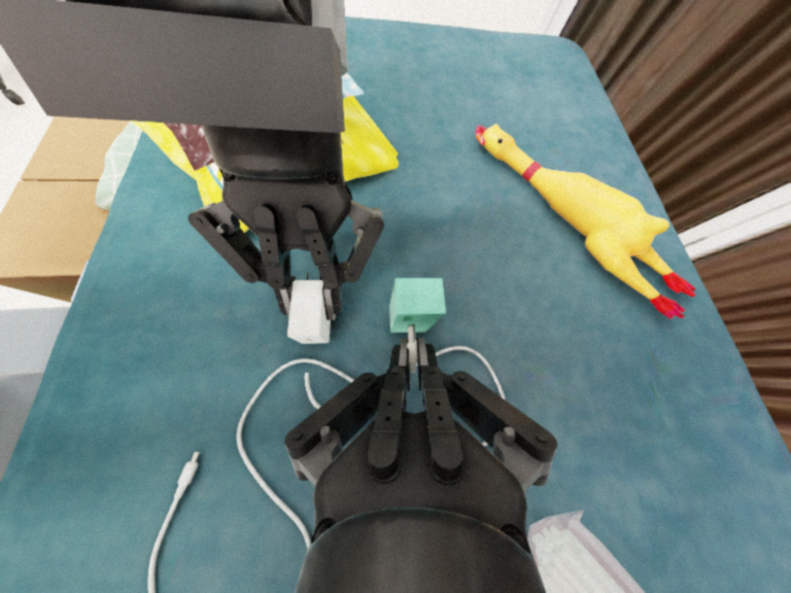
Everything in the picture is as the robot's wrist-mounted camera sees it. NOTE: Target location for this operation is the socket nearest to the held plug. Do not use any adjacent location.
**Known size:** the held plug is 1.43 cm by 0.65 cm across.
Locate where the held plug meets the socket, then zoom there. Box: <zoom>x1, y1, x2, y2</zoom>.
<zoom>380, 310, 490, 420</zoom>
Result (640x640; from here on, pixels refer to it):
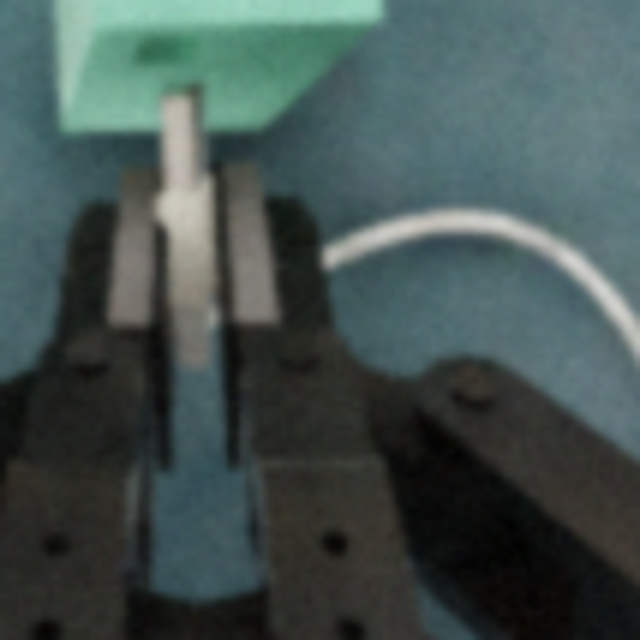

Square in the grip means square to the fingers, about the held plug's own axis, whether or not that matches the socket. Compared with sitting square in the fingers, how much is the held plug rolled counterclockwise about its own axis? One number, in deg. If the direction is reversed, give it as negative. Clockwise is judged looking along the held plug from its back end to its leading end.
7.0

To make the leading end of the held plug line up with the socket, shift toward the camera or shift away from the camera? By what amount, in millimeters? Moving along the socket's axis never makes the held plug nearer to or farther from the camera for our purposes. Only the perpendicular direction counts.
Hard to tell from this view: probably between 9 mm toward and 6 mm away. I'd look again from closer, or from another side.

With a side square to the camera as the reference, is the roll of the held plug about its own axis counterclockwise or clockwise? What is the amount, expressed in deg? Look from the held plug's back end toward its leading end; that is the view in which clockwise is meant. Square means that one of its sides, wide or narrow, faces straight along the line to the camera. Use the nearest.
Counterclockwise, 8.0°

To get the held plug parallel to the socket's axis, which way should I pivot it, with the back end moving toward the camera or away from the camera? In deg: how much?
Toward, 20.3°

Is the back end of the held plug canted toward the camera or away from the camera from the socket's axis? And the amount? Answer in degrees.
Away, 20.3°

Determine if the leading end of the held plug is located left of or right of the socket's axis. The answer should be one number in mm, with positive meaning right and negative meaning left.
2
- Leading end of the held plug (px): (182,91)
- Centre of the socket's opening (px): (167,51)
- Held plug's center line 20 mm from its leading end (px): (189,239)
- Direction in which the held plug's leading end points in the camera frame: [-0.04, -1.00, -0.03]
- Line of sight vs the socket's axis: 76.7°
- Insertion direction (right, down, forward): [-0.04, -0.95, 0.32]

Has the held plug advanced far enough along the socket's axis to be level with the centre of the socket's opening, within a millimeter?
No
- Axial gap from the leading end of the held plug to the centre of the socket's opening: 6 mm
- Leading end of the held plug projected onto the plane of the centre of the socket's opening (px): (180,46)
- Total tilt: 20.3°
